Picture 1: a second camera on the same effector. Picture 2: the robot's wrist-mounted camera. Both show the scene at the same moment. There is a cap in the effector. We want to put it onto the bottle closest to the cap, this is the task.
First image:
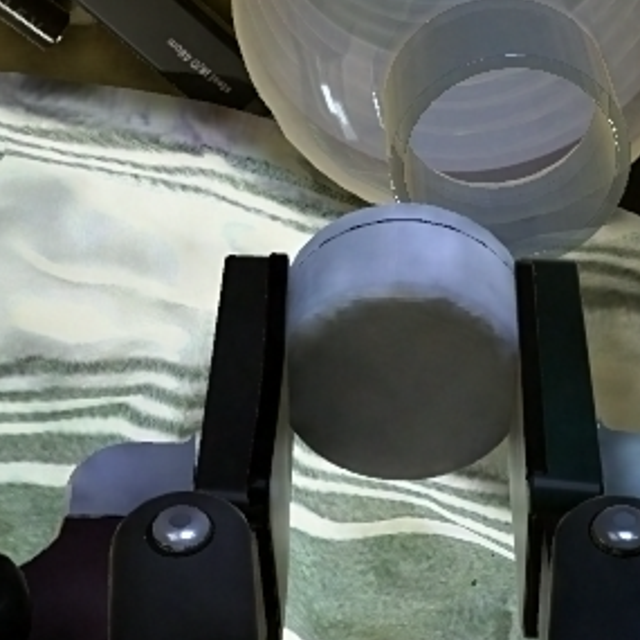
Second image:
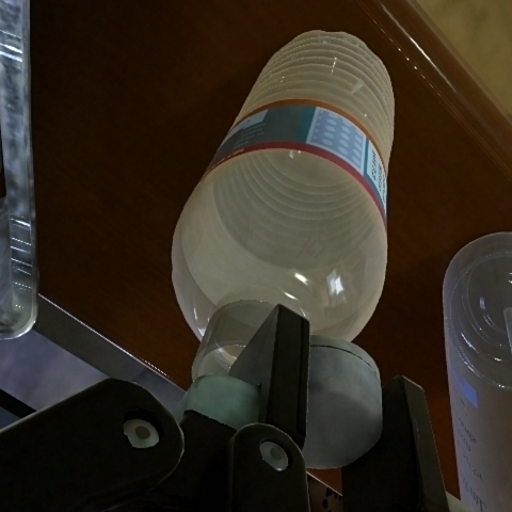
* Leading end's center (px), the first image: (404, 304)
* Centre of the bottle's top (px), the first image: (510, 167)
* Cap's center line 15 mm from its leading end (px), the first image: (401, 387)
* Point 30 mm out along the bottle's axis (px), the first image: (542, 318)
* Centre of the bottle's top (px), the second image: (244, 383)
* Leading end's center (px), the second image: (319, 381)
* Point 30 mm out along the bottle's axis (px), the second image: (215, 485)
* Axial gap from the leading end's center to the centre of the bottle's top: 3.2 mm
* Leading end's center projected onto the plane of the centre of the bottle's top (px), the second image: (320, 371)
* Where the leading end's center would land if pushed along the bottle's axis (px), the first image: (402, 289)

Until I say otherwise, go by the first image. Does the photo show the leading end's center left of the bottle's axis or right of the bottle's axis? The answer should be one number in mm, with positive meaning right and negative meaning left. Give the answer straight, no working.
-13.5

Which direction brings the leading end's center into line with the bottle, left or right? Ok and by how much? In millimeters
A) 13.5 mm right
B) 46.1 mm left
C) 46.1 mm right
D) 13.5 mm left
A

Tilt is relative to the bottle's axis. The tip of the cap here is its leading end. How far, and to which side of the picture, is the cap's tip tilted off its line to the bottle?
4° to the right

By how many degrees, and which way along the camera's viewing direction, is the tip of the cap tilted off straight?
2° toward the camera

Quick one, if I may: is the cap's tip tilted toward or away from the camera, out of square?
Toward

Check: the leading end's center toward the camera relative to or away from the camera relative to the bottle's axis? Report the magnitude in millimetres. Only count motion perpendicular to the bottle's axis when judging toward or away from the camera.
Away, 13.0 mm

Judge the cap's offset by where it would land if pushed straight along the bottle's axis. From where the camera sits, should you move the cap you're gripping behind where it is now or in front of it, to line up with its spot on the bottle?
In front
